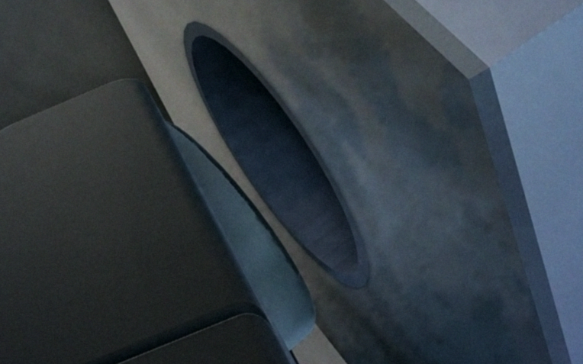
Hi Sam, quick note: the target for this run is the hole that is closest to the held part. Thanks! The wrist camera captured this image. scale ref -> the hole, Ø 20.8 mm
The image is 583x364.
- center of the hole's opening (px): (270, 157)
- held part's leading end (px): (235, 221)
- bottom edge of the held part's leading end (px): (315, 325)
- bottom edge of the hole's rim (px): (348, 275)
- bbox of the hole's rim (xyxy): [191, 36, 357, 274]
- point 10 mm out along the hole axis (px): (156, 233)
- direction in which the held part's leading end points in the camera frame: [0.76, -0.58, 0.28]
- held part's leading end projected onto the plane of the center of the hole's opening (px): (288, 185)
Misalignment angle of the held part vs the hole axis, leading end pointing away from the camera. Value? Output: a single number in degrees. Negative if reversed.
2
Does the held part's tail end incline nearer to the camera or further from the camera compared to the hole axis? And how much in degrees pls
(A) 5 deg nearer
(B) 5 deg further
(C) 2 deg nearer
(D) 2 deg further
C
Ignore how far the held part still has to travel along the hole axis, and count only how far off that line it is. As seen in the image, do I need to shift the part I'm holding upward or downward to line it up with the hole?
upward
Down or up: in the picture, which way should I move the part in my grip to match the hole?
up
